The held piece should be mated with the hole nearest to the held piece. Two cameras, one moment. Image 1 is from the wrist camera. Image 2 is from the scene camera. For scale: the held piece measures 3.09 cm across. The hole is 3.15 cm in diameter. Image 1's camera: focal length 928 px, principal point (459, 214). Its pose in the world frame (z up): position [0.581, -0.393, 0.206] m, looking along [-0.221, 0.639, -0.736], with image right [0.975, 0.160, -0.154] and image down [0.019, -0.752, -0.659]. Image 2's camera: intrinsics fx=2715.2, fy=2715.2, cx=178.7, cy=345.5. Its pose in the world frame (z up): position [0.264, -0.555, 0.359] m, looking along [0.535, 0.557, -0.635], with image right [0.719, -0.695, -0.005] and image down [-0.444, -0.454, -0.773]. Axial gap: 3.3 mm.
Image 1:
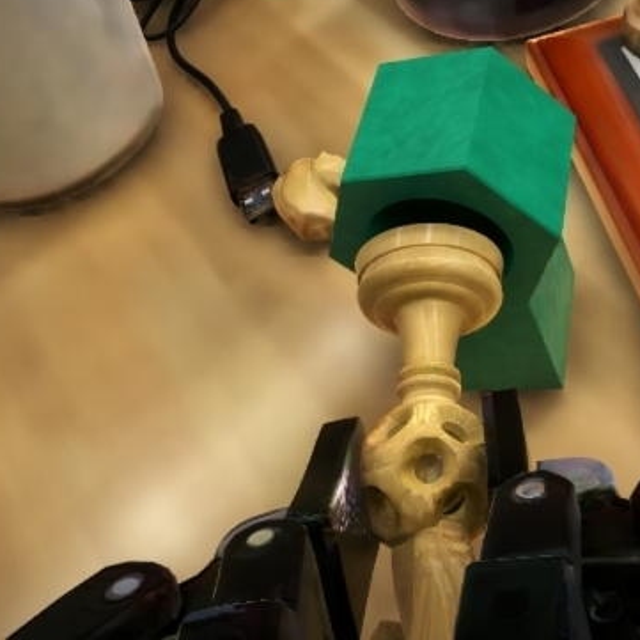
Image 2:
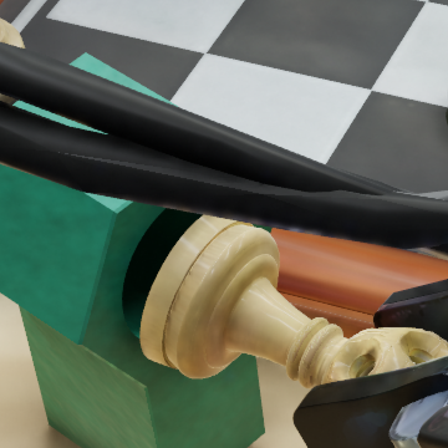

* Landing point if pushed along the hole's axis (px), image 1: (432, 253)
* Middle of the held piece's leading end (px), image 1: (429, 265)
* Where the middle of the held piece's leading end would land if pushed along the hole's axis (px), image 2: (177, 276)

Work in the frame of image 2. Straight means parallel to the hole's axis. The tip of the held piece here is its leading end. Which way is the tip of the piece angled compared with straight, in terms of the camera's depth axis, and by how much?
Toward the camera, 12°

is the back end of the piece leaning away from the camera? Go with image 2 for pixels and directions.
yes
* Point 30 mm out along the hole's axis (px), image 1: (411, 372)
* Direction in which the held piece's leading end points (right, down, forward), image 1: [-0.03, -0.81, 0.58]
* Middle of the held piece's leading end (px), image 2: (190, 284)
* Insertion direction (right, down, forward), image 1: [0.16, -0.75, 0.64]
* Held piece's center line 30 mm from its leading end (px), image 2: (328, 359)
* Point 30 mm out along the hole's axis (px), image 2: (304, 339)
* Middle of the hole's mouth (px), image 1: (439, 248)
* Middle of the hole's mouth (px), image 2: (185, 264)
